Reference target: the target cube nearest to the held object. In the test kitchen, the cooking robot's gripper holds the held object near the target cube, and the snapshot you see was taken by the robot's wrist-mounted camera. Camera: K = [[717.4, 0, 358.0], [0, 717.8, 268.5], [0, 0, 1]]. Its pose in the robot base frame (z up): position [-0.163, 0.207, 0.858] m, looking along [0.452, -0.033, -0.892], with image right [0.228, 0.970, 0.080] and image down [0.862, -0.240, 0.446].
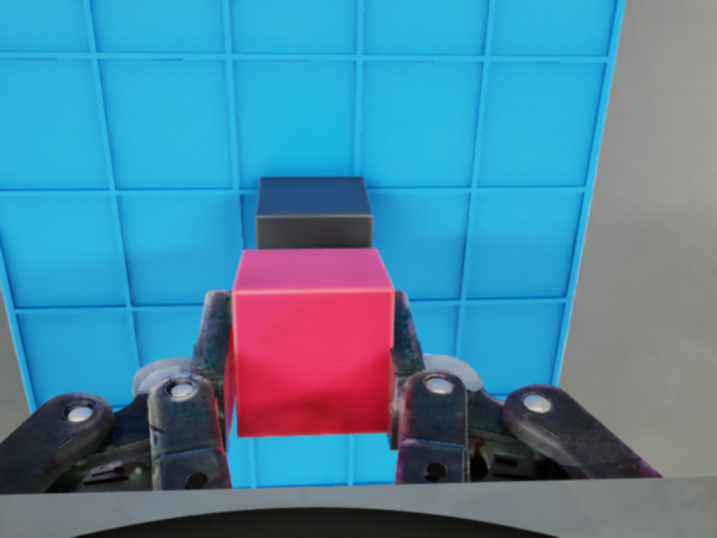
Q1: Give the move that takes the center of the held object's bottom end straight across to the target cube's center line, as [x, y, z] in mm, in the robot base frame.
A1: [2.3, 1.2, 0.0]
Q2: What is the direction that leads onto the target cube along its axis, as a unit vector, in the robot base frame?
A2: [0.00, 0.00, -1.00]
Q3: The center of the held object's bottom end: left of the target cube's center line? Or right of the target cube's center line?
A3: Left
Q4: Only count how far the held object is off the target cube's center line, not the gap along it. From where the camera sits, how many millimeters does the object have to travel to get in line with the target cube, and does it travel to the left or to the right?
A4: 1.7 mm, to the right
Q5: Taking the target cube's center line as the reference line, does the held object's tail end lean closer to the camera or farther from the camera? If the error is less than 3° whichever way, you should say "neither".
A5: Closer
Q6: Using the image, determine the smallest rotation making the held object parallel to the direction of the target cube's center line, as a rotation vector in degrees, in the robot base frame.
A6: [3, 10, 0]
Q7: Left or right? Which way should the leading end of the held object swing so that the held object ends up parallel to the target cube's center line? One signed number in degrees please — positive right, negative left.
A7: 0.6
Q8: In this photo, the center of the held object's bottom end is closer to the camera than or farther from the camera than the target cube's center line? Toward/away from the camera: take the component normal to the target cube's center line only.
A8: Closer
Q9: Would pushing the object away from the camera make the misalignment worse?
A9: No
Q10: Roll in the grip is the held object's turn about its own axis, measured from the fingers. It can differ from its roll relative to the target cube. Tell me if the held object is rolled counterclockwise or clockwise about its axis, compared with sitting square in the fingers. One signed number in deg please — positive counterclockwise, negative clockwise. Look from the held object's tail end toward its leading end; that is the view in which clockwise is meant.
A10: -0.1
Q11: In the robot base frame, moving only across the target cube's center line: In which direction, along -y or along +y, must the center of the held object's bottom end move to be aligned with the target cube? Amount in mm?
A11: 1.2 mm +y
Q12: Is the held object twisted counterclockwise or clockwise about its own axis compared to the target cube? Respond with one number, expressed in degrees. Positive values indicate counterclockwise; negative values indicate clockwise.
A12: 0.0
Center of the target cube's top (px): (314, 268)
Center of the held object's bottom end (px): (311, 311)
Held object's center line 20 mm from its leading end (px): (312, 339)
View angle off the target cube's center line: 26.5°
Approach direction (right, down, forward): [-0.08, -0.45, 0.89]
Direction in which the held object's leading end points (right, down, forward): [-0.09, -0.28, 0.96]
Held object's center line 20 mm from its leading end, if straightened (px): (312, 353)
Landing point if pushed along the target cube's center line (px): (309, 263)
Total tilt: 10.3°
